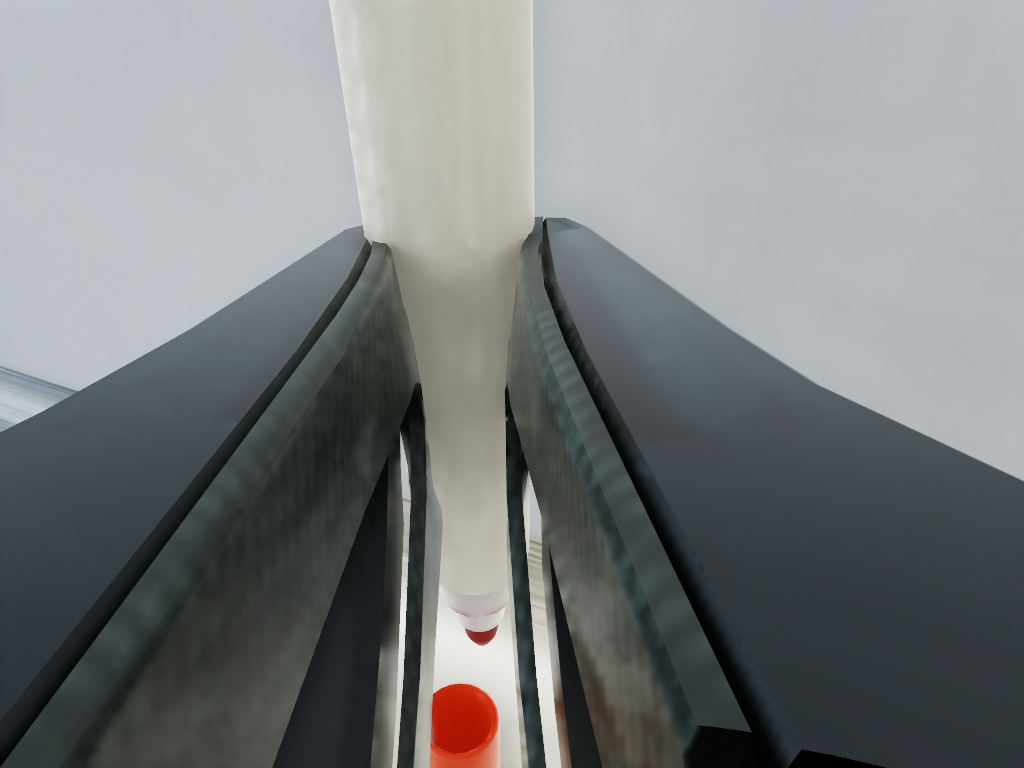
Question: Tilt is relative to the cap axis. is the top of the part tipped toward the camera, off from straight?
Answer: yes
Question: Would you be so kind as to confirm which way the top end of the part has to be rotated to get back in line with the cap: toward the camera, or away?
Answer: Away
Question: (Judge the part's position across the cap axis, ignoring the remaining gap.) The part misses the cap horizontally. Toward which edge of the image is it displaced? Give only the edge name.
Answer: right
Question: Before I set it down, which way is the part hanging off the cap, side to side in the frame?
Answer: Right
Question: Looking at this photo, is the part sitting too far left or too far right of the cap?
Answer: It's sitting too far right.
